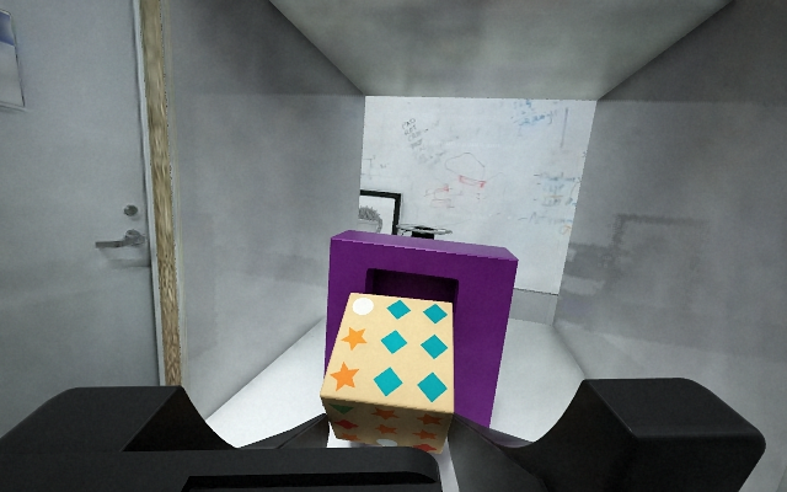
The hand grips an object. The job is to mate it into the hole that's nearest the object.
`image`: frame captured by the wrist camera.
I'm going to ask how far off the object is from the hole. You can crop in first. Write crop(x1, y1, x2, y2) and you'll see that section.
crop(280, 240, 520, 480)
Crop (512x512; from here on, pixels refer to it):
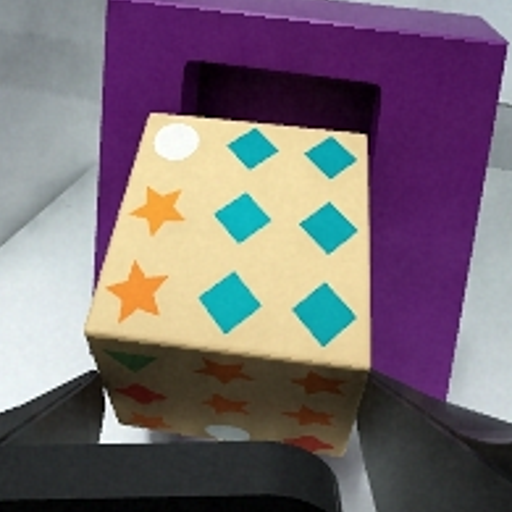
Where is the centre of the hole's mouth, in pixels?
(272, 165)
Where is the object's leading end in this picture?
(255, 182)
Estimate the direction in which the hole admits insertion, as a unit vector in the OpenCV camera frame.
[0.16, -0.18, 0.97]
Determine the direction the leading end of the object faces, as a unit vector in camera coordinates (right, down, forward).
[0.13, -0.65, 0.75]
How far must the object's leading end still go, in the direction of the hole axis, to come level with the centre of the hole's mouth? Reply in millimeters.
15.3 mm
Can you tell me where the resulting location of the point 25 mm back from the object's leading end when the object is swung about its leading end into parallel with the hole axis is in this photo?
(242, 225)
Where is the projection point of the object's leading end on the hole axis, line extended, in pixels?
(266, 186)
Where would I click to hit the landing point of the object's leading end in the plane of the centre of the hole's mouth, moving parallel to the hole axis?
(262, 161)
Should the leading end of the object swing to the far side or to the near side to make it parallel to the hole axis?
far side
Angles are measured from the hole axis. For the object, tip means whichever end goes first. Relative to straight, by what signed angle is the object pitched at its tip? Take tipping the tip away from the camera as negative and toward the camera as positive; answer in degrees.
+29°
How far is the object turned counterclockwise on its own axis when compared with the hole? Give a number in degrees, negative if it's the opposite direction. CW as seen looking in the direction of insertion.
1
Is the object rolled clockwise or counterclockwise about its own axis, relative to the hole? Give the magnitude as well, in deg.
1° counterclockwise
